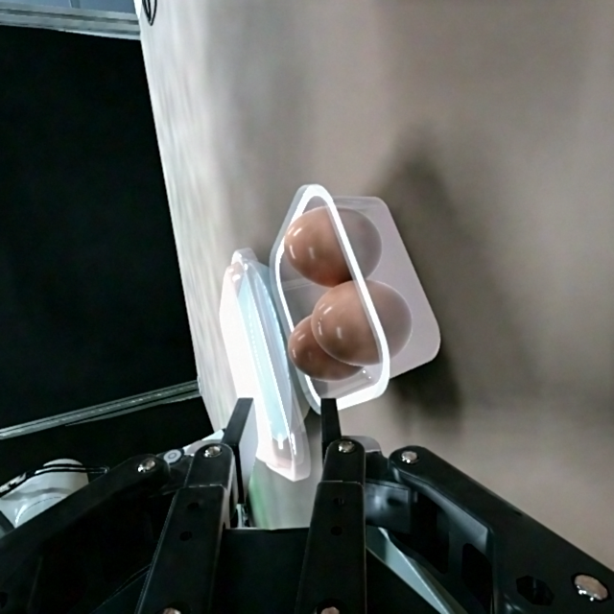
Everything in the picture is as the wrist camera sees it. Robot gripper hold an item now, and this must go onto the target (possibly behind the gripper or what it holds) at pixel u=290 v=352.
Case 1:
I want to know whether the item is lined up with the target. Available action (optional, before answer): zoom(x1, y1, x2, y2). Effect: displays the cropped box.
zoom(140, 170, 450, 480)
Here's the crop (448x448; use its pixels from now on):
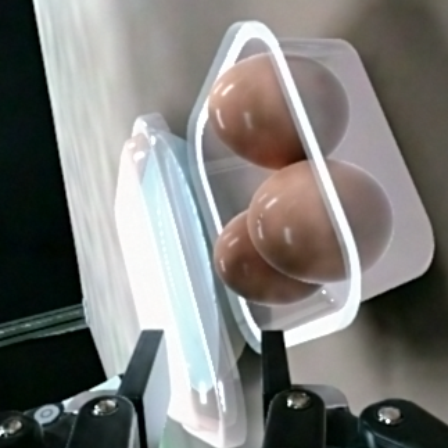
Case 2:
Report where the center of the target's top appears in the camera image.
(217, 264)
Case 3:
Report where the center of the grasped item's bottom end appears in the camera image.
(178, 284)
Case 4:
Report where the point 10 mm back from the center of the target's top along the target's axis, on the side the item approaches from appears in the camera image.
(192, 270)
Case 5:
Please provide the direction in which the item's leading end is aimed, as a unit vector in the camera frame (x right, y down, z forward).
[0.93, -0.20, 0.32]
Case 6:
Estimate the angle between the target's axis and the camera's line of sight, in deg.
71.7 degrees
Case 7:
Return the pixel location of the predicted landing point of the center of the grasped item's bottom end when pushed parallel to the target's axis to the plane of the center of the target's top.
(222, 273)
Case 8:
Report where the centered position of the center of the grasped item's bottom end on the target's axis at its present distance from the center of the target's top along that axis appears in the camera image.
(174, 275)
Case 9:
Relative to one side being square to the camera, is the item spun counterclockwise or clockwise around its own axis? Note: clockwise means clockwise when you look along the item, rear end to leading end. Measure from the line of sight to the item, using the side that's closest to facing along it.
Counterclockwise
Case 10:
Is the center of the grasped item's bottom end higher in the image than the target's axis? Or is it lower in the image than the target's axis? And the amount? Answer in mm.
Lower, 3.7 mm
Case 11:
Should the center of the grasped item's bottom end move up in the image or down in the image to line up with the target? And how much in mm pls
Up, 3.7 mm
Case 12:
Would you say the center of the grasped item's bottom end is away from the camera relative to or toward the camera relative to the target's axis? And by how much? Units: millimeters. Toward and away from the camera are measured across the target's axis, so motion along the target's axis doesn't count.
Toward, 2.9 mm
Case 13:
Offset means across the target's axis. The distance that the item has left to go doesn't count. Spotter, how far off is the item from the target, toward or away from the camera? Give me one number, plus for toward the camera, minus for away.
+2.9 mm
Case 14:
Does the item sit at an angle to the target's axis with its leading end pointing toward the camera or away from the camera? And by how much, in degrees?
Toward, 3.7 degrees
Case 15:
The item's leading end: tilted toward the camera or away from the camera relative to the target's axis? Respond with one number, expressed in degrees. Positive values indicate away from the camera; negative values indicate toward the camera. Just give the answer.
-3.7
